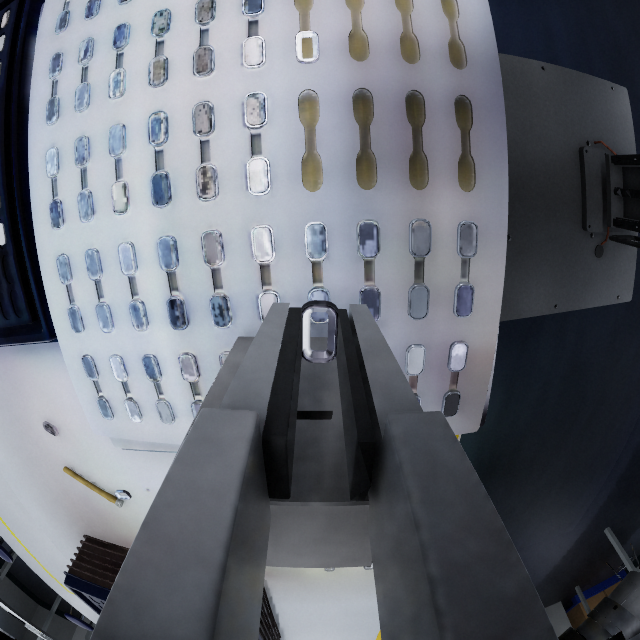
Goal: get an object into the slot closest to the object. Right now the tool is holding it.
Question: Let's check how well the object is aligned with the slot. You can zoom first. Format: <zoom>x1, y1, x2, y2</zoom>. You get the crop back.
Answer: <zoom>220, 260, 390, 430</zoom>
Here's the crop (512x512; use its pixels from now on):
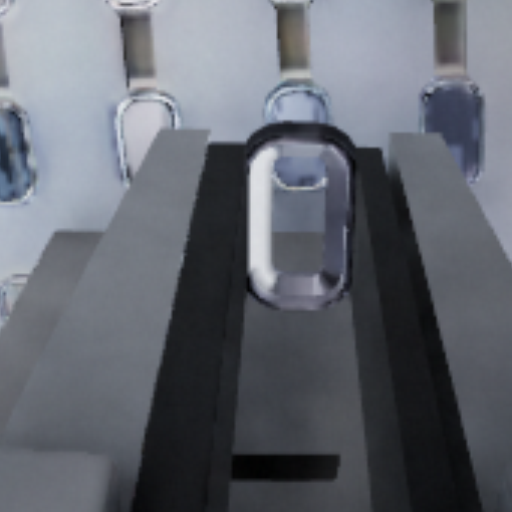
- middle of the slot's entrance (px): (278, 467)
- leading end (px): (296, 308)
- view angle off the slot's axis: 53°
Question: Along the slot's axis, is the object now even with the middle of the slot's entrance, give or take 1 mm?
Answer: no
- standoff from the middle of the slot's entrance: 16 mm
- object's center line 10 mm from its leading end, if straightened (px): (296, 194)
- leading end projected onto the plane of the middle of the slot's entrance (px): (296, 467)
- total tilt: 2°
